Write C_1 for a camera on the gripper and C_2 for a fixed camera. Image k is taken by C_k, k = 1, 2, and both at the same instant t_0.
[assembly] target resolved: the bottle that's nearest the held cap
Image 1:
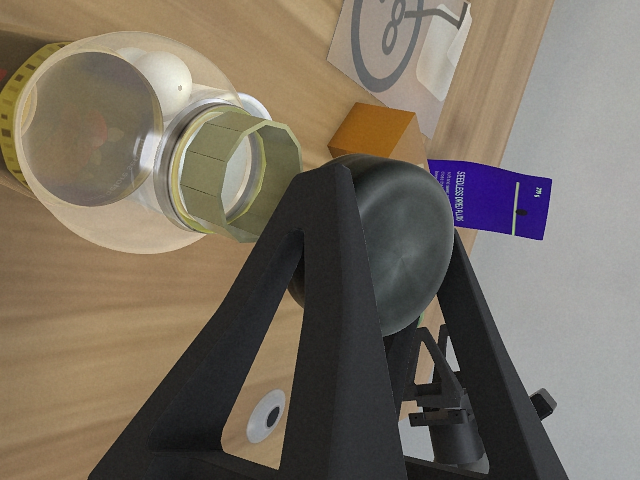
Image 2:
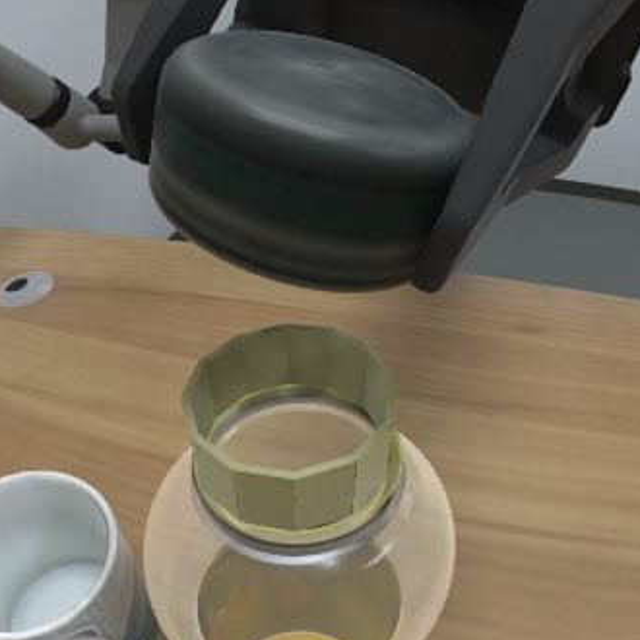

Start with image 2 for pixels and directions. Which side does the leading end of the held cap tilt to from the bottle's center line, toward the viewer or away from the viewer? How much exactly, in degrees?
6.7° away
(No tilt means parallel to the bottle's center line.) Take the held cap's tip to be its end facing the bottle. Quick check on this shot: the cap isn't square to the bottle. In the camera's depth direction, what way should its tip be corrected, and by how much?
Toward the camera, 6.7°
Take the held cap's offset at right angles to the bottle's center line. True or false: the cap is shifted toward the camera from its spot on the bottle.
False
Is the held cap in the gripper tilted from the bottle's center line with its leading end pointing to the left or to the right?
Left
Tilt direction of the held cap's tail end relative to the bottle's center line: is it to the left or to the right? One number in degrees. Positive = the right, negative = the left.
17.1
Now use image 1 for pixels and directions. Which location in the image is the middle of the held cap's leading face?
(348, 237)
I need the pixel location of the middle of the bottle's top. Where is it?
(264, 183)
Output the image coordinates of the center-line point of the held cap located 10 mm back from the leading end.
(376, 247)
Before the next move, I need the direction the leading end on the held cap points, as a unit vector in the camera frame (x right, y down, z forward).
[-0.60, -0.24, 0.76]
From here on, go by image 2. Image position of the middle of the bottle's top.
(289, 390)
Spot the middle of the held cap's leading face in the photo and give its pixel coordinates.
(299, 194)
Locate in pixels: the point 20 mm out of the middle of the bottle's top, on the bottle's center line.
(282, 288)
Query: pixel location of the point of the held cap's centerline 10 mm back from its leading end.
(316, 129)
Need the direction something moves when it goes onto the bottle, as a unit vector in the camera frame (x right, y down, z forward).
[0.17, 0.81, 0.56]
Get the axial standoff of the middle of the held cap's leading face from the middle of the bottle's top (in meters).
0.0316
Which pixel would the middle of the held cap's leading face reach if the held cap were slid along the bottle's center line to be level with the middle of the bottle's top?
(309, 366)
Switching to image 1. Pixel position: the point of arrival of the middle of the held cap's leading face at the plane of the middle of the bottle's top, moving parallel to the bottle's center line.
(254, 205)
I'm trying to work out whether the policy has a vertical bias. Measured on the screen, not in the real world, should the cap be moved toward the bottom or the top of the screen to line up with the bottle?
Top
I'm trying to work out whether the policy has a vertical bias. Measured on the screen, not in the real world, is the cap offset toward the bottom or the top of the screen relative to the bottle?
Bottom
